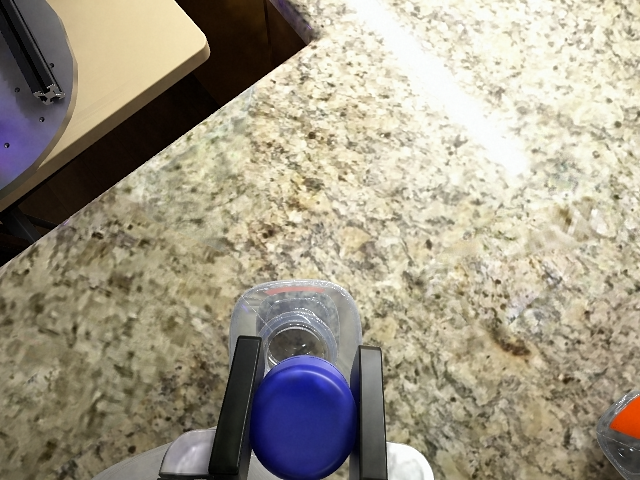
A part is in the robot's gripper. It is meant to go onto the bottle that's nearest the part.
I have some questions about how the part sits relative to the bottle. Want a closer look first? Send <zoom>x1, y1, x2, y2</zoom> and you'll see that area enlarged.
<zoom>190, 230, 440, 480</zoom>
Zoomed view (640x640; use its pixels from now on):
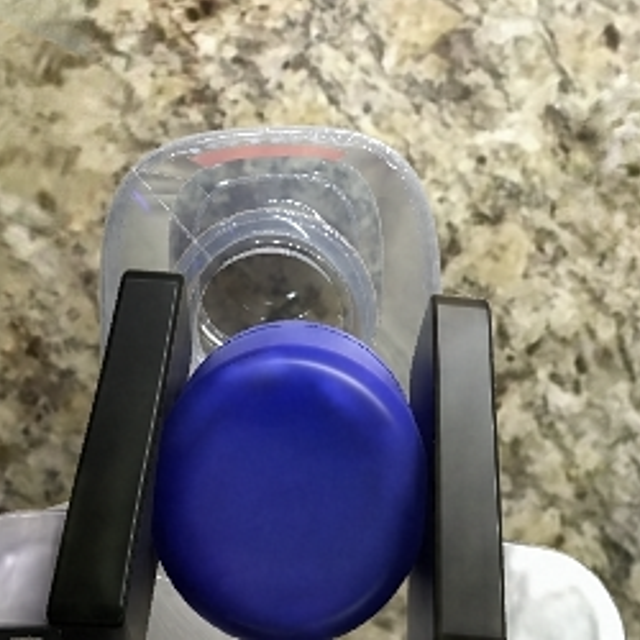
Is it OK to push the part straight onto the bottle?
Not yet. Shift the part 3 mm left and 13 mm up in the image. Then push it straight on.
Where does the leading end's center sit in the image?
[292, 448]
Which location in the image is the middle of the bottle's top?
[268, 334]
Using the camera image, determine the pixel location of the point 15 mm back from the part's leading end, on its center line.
[289, 481]
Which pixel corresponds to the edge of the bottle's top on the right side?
[362, 334]
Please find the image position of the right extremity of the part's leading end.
[416, 448]
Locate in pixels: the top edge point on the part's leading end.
[293, 320]
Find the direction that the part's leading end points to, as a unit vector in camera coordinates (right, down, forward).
[-0.02, 0.17, 0.99]
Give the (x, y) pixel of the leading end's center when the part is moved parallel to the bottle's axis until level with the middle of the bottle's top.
[291, 435]
